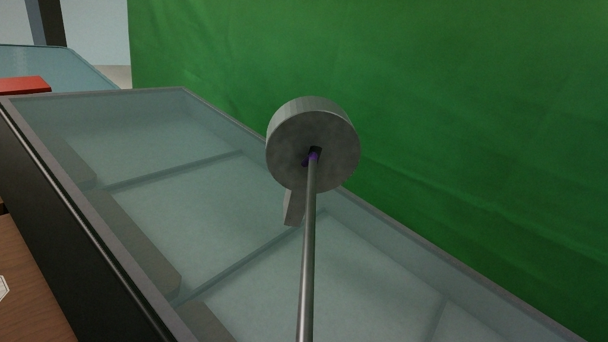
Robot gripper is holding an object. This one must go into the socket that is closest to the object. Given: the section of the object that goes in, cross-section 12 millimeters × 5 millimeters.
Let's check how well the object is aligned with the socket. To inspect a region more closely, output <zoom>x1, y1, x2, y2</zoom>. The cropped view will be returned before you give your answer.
<zoom>260, 120, 360, 220</zoom>
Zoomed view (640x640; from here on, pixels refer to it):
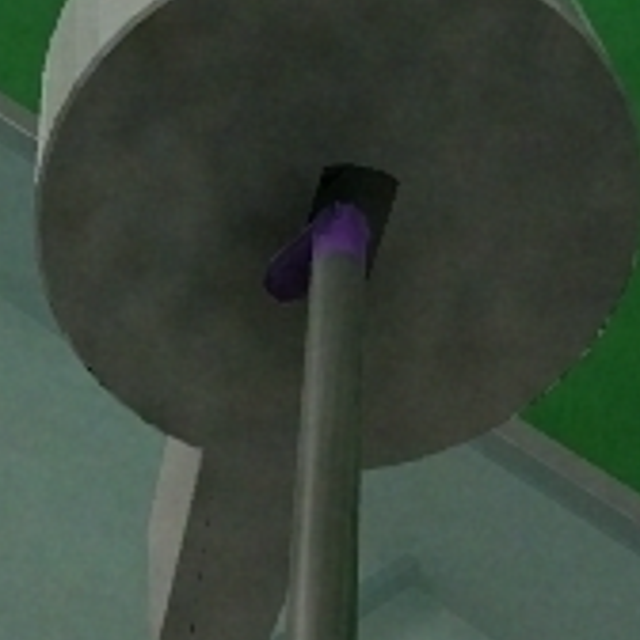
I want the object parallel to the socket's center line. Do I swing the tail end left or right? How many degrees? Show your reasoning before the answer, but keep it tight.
Leading end at (316, 243)
50 mm back along its center line: (294, 554)
If it were straight, that would be at (378, 562)
The difference has a component of 80.1 px left
At about 12.97 px/mm, that's 80.1 / 12.97 = 6.2 mm
Its tail end leans asin(6.2 / 50) = 7° that way, so its leading end points right
Final answer: 7° right
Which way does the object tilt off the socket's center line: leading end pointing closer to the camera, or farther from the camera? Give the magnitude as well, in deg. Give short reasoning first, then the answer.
Leading end at (316, 243)
50 mm back along its center line: (294, 554)
If it were straight, that would be at (378, 562)
The difference has a component of 20.7 px closer to the camera
At about 9.98 px/mm, that's 20.7 / 9.98 = 2.1 mm
Its tail end leans asin(2.1 / 50) = 2° that way, so its leading end points farther from the camera
Final answer: 2° farther
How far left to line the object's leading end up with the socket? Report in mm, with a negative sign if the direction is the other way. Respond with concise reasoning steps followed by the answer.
Leading end at (316, 243), socket at (344, 230)
Gap along the axis ≈ 2.2 mm
Pushed straight in, it lands at (314, 232)
Its miss has a component of 29.6 px left
Scale that way ≈ 9.9 px/mm
Offset = 29.6 / 9.9 = 3.0 mm
Final answer: -3.0
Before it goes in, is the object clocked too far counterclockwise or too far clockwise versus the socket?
clockwise
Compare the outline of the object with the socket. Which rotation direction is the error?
Clockwise
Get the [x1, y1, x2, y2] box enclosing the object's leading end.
[268, 195, 370, 285]
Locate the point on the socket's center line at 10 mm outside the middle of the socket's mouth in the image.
(355, 281)
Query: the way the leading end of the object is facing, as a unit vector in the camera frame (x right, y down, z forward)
[0.05, -0.52, 0.85]
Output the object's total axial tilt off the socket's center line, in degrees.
7
